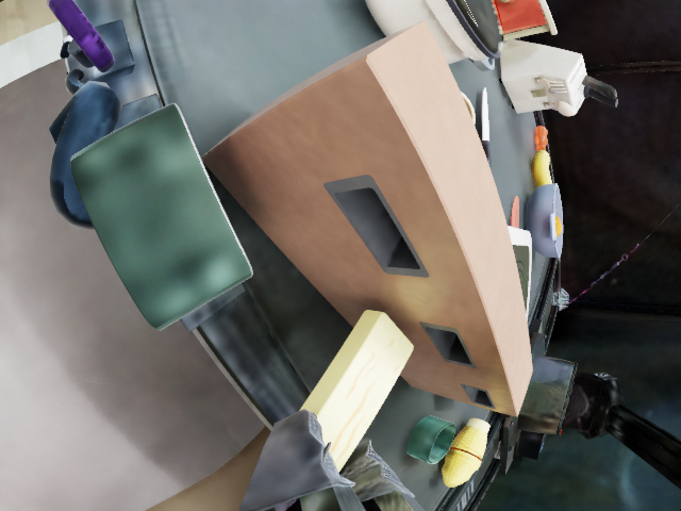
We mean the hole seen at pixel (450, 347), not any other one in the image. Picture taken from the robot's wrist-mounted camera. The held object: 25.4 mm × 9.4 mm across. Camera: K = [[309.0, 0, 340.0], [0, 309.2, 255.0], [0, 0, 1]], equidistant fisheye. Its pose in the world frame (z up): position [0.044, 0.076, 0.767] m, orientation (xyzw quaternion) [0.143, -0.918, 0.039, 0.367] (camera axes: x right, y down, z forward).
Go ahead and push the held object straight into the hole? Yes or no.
No. Twist the held object 6° clockwise, as seen from its back end. Shift the held object 25 mm to the right and 8 mm away from the viewer. Then guide it straight in.

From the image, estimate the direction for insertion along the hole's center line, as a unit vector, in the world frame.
[-0.42, -0.91, 0.00]

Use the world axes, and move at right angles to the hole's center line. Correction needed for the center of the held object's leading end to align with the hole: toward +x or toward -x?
-x

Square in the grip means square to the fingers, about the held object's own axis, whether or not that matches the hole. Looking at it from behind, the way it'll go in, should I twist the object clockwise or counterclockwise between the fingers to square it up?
clockwise

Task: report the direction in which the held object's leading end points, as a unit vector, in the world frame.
[-0.44, -0.90, 0.02]

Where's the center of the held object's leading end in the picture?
(391,328)

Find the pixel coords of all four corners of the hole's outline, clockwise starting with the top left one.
(424,326), (455,332), (472,365), (445,358)

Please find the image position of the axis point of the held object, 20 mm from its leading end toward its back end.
(365,372)

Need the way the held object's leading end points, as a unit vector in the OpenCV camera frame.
[0.53, -0.73, 0.43]

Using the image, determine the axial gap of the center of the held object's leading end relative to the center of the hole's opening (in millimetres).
6

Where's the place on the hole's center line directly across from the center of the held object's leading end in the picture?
(444,359)

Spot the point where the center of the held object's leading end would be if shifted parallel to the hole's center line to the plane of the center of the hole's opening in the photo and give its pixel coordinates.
(398,315)
